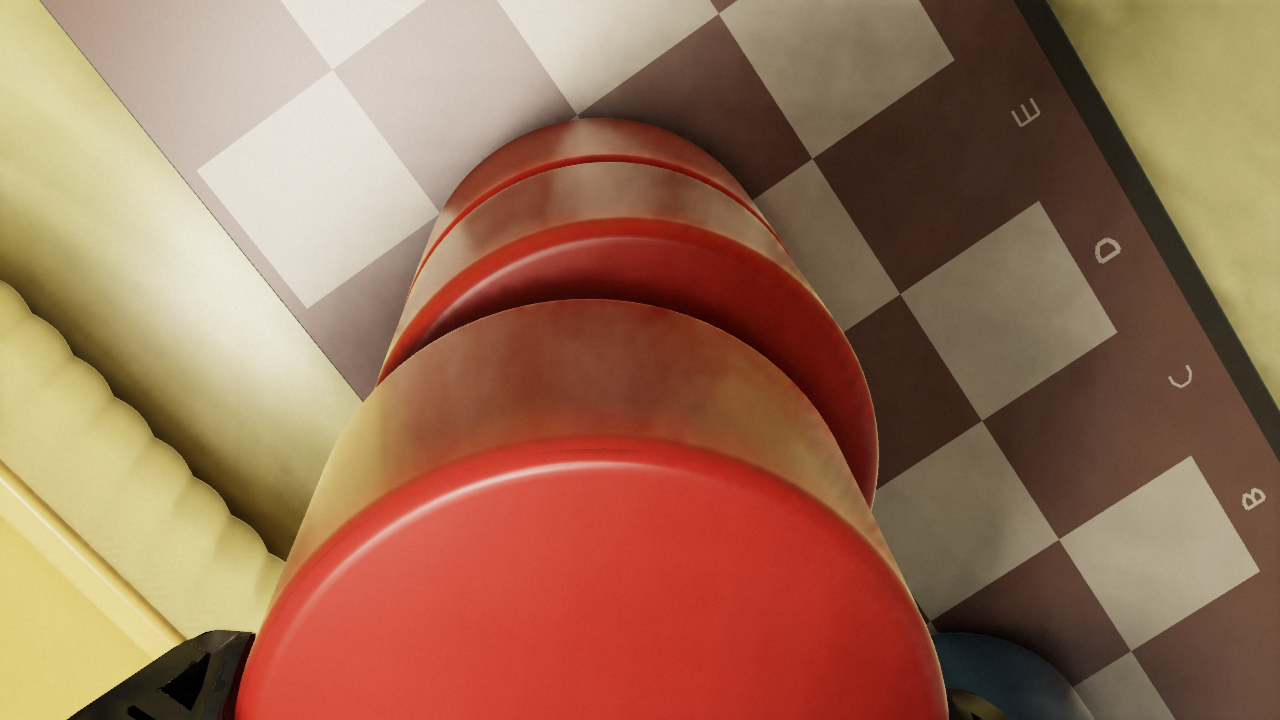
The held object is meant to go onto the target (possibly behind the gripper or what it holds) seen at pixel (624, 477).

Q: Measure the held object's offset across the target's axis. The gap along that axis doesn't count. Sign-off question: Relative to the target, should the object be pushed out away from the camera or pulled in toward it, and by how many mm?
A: In toward the camera, 4.4 mm
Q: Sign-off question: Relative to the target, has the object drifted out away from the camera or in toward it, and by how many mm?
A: Out away from the camera, 4.4 mm
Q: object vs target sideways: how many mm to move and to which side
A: 4.5 mm, right
